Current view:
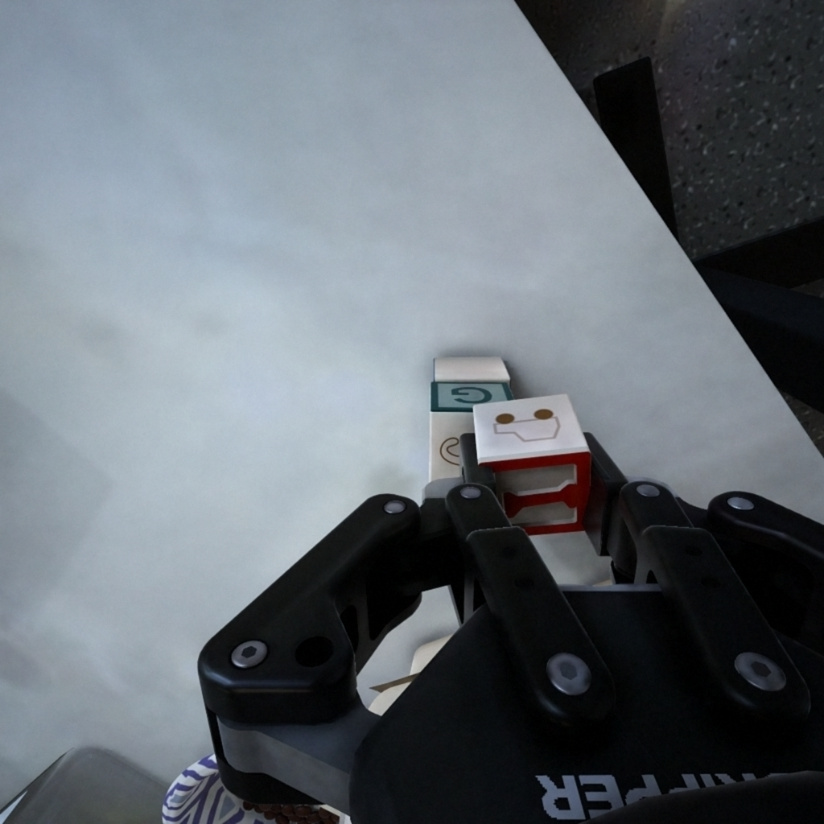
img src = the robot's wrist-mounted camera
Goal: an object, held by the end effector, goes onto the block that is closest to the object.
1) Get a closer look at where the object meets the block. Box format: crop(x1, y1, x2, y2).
crop(330, 200, 690, 560)
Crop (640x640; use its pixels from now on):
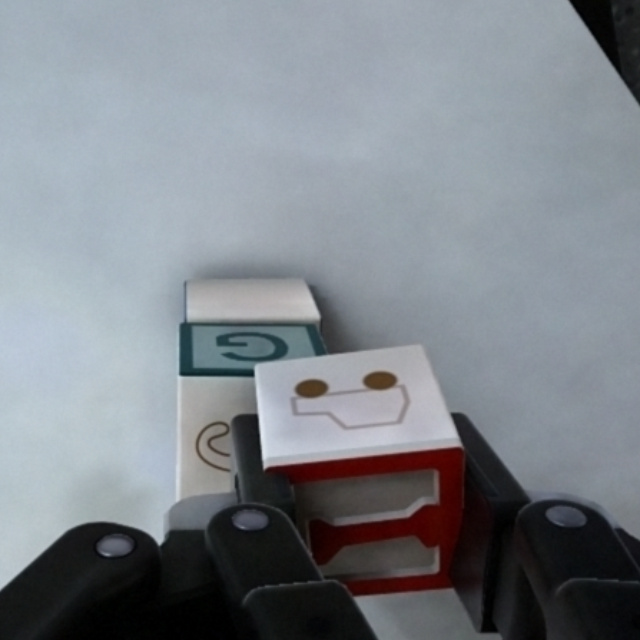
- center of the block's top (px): x=254, y=446
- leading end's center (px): x=342, y=419
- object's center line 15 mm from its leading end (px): x=354, y=470
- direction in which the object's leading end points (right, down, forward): [0.05, -0.55, 0.83]
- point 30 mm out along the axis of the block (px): x=267, y=529
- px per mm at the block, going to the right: 5.2
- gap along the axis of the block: 4 mm
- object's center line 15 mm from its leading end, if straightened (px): x=356, y=456
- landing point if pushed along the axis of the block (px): x=339, y=410
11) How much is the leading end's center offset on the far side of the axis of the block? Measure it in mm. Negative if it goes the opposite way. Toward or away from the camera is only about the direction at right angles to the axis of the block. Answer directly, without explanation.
-3
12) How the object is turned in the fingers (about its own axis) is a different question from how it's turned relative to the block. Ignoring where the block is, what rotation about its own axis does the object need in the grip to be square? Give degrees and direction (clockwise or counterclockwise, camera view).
9° clockwise
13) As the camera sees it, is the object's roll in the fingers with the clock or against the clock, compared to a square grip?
against the clock
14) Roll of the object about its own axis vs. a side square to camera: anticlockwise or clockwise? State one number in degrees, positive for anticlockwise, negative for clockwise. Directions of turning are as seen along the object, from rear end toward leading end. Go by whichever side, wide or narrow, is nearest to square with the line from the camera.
-6
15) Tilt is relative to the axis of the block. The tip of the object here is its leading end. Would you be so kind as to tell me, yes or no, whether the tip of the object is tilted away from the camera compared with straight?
No
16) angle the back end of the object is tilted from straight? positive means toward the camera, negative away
-10°
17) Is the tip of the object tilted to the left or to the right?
The tip is tilted to the right.
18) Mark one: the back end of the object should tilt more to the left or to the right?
right
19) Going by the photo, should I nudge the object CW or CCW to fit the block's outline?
Nudge it 9° CW.
